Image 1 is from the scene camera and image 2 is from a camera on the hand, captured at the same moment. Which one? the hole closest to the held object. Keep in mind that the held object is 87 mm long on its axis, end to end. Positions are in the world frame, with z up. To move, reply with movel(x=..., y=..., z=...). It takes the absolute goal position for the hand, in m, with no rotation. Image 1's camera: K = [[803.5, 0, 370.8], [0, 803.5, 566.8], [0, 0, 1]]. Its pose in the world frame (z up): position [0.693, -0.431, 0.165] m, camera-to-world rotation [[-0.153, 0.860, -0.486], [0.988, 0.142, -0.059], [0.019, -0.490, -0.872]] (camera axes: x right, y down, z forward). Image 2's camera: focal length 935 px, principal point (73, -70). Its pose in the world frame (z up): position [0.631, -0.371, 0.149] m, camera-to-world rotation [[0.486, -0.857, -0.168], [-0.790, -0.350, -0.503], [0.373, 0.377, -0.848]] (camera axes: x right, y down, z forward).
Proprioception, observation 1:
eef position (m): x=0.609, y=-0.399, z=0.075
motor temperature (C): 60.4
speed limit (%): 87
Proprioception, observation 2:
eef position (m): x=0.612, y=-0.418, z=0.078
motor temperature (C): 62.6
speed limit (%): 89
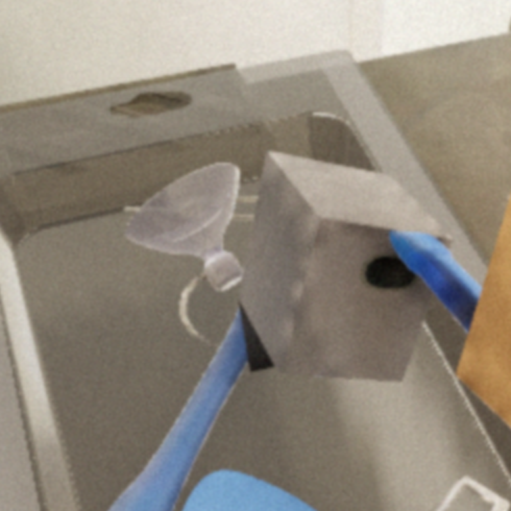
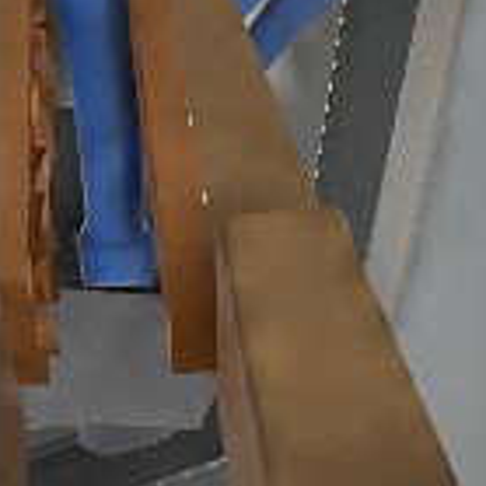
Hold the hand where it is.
movel(x=0.612, y=-0.418, z=0.078)
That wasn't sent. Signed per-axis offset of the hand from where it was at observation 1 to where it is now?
x=0.003, y=-0.019, z=0.003
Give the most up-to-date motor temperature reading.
62.6 C
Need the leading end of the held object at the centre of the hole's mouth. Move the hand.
movel(x=0.613, y=-0.420, z=0.070)
